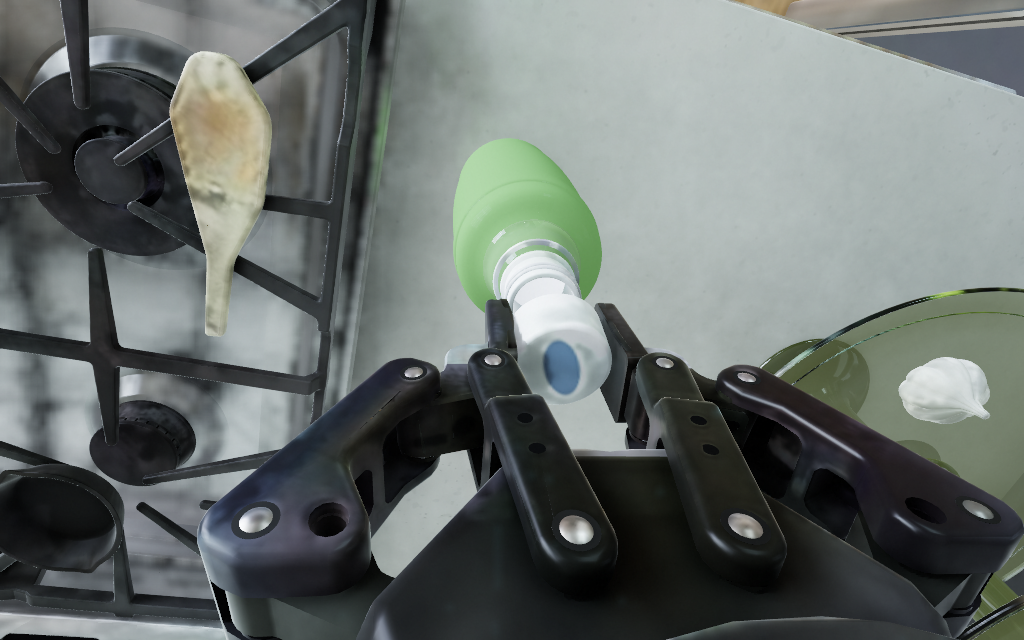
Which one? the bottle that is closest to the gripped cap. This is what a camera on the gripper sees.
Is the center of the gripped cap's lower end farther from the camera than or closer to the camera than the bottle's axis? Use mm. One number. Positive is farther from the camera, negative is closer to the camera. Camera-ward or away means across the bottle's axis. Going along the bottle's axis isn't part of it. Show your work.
Leading end at [553, 334], bottle at [544, 307]
Gap along the axis ≈ 20.9 mm
Pushed straight on, it lands at [544, 307]
Its miss has a component of 0.4 px closer to the camera
Scale that way ≈ 2.59 px/mm
Offset = 0.4 / 2.59 = 0.2 mm
So: -0.2

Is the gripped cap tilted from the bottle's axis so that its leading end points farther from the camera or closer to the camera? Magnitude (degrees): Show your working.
If it were straight, the gripped cap would be seen about 29° from end-on
It's seen about 36° from end-on
Its rear end leans 36 - 29 = 7° farther from the camera, so its leading end points closer to the camera
So: 7° closer

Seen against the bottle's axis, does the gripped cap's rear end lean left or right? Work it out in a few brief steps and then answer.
Leading end at [553, 334]
10 mm back along its center line: [558, 353]
If it were straight, that would be at [558, 350]
The difference has a component of 1.4 px left
At about 3.39 px/mm, that's 1.4 / 3.39 = 0.4 mm
Its rear end leans asin(0.4 / 10) = 2° that way, so its leading end points right
So: Left
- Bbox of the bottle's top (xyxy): [507, 272, 581, 340]
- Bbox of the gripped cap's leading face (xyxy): [506, 293, 600, 372]
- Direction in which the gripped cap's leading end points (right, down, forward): [-0.08, -0.55, 0.83]
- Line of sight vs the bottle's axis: 26°
